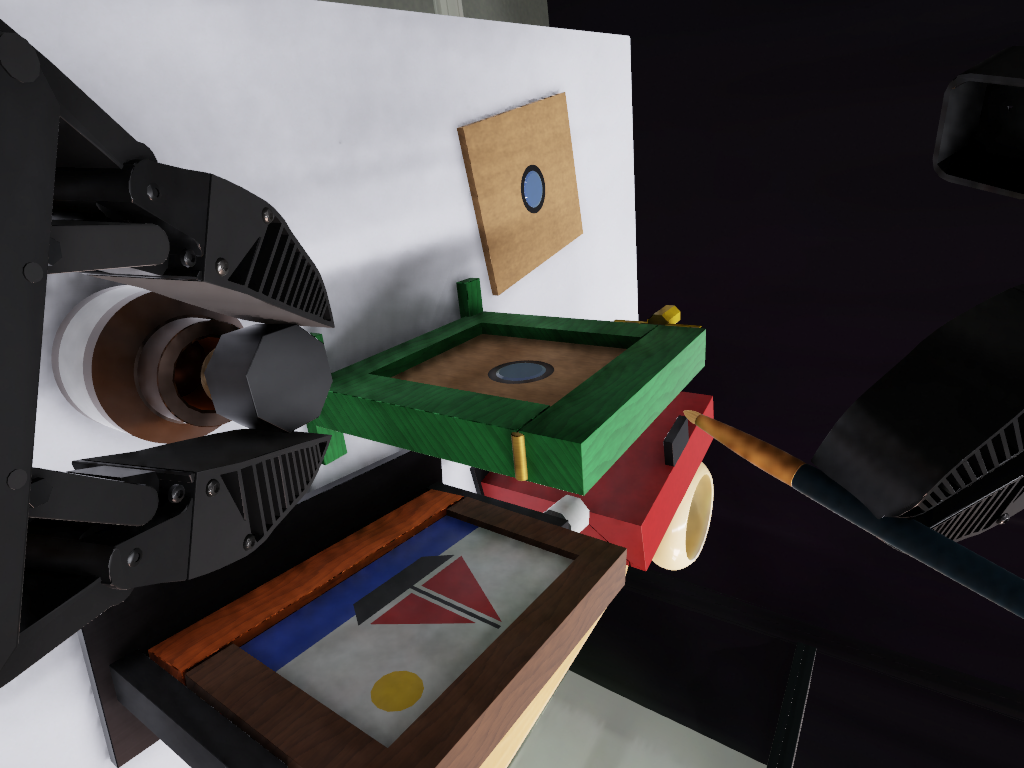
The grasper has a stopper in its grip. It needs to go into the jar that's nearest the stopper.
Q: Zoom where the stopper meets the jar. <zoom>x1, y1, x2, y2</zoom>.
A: <zoom>130, 290, 330, 490</zoom>
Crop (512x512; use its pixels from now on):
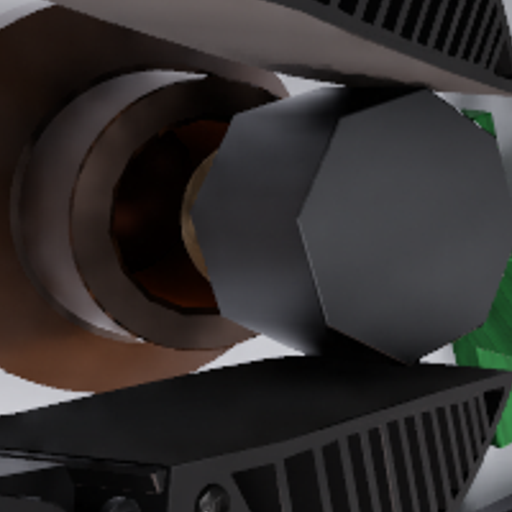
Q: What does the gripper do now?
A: Swing the stopper's rear end 6° toward the bottom of the picture and 4° nearer to the camera, pivoting on its leading end. Shift the stopper 1 mm toward the bottom of the picture and 3 mm nearer to the camera. Then slide it straight in.
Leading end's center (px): [251, 217]
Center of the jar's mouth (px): [214, 215]
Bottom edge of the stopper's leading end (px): [236, 297]
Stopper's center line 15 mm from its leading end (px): [334, 221]
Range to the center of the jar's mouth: 20.7 cm
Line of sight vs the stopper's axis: 36°
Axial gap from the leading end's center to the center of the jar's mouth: 3 mm
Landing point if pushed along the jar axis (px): [239, 214]
